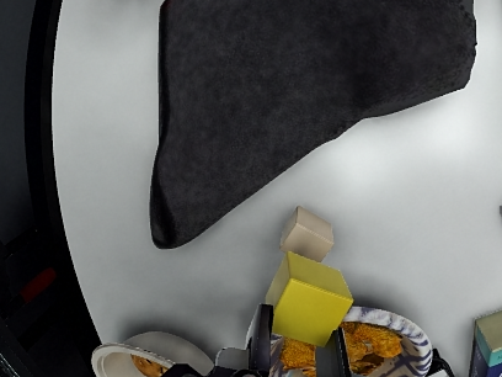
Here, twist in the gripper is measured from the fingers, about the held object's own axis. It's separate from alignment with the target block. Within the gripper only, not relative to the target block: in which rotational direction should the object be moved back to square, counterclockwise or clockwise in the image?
Counterclockwise
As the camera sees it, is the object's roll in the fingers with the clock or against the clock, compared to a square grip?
with the clock
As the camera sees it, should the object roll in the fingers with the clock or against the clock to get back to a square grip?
against the clock
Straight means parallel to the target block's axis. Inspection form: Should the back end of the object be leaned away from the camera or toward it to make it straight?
The back end should be leaned 7° away from the camera.
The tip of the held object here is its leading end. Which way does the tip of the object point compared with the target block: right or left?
Left
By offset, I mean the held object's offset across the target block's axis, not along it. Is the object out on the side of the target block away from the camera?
Yes
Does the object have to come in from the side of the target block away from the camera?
Yes
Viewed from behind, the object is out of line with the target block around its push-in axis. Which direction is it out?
Counterclockwise
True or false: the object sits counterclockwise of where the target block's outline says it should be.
True.
